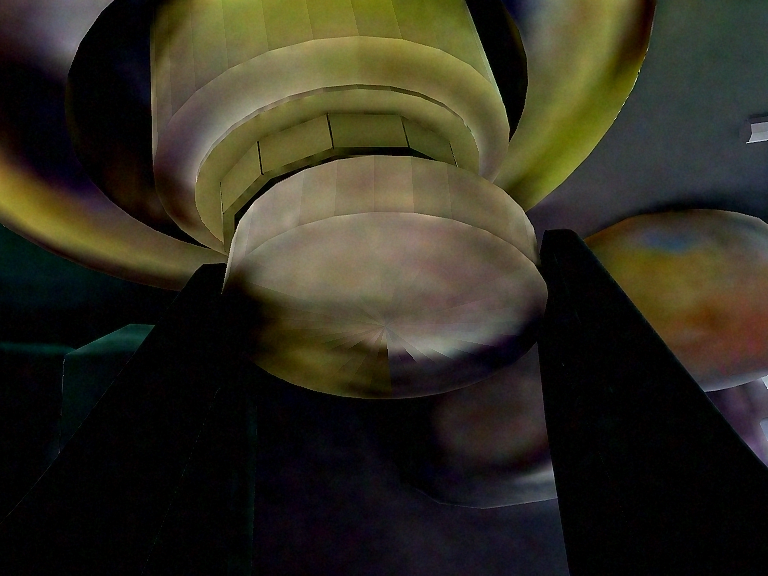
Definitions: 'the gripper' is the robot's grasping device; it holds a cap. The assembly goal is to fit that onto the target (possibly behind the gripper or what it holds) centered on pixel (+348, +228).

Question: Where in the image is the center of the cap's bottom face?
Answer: (384, 273)
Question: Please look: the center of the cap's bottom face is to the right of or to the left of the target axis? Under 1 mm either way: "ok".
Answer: Right
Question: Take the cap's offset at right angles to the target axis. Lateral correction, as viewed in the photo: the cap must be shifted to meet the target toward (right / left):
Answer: Left
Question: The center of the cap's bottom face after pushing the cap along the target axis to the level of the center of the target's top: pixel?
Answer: (373, 223)
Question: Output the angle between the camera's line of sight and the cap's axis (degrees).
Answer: 51 degrees
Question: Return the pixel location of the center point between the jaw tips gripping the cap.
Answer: (383, 274)
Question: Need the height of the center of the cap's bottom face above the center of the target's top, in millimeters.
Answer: 7.9 mm
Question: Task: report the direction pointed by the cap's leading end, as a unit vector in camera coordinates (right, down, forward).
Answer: [-0.01, -0.80, 0.61]
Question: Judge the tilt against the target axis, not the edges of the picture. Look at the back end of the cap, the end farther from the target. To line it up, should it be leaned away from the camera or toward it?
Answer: Away
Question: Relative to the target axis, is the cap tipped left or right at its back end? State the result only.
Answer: Left
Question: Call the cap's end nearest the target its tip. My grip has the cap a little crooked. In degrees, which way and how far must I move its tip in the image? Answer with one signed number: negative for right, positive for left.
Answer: 9°
